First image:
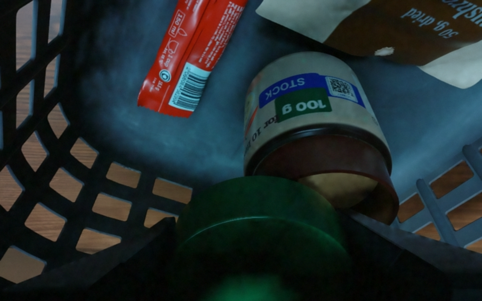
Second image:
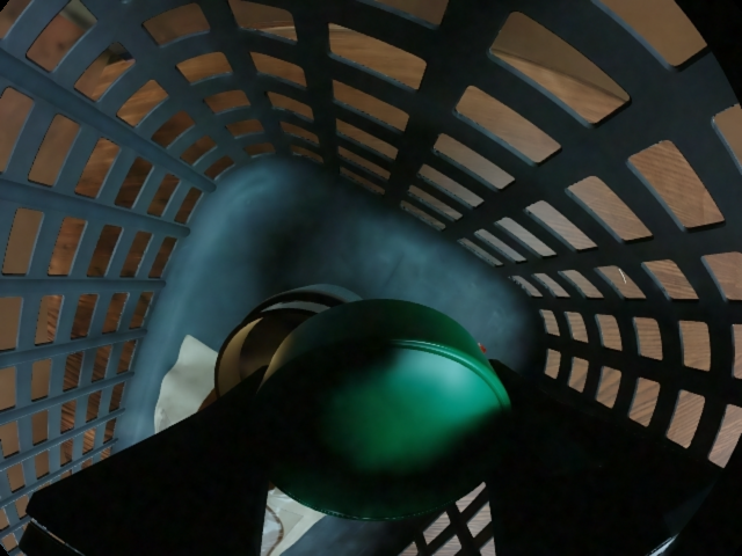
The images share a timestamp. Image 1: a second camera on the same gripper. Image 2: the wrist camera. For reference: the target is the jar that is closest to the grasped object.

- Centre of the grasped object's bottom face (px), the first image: [258, 243]
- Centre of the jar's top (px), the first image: [324, 217]
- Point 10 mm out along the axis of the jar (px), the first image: [328, 238]
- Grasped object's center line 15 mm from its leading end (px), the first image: [258, 274]
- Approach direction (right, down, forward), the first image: [0.01, -0.70, 0.71]
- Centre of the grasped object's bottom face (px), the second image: [379, 405]
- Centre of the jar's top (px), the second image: [293, 395]
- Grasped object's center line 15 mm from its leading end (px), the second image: [381, 441]
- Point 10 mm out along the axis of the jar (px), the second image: [286, 408]
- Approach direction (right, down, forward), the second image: [-0.01, -0.04, 1.00]
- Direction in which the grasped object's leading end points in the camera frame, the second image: [-0.01, -0.27, 0.96]
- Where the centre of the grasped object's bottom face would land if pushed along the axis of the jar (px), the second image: [377, 392]
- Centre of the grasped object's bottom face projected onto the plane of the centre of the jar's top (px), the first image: [257, 221]

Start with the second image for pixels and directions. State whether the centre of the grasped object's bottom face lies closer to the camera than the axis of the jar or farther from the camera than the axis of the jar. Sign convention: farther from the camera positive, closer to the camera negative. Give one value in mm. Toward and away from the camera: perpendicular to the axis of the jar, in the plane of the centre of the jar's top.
-8.6

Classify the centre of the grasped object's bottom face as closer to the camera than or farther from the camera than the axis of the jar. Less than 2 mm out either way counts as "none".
Closer

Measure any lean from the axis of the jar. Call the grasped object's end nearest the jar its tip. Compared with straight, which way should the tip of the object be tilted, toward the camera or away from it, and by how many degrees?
Away from the camera, 13°

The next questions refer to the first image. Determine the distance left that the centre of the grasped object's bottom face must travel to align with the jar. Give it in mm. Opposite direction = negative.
-27.8
